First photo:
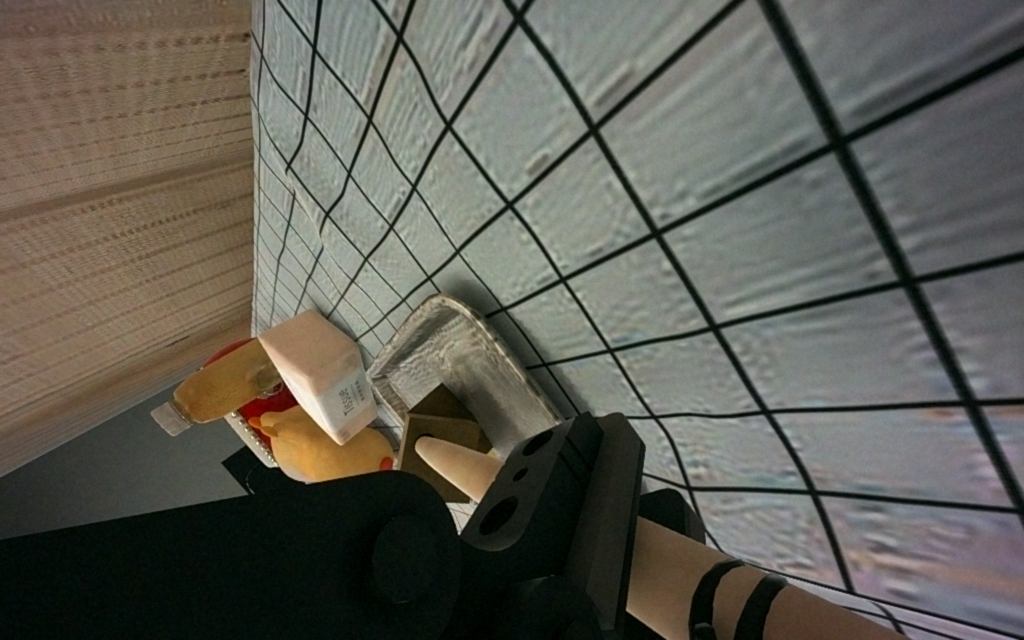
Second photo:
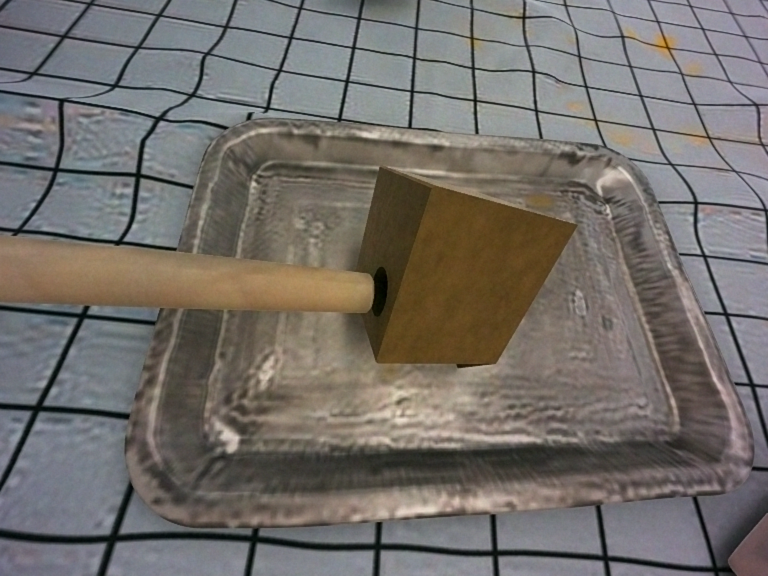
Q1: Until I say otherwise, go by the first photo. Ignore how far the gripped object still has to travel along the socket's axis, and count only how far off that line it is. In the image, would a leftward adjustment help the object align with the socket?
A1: No

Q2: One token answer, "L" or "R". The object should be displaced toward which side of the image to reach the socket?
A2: R

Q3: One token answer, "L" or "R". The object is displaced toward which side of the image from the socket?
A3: L

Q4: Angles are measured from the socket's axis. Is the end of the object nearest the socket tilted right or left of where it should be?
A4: left

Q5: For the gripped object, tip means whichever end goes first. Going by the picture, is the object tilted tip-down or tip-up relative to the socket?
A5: tip-down

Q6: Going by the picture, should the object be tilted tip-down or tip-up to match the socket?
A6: tip-up
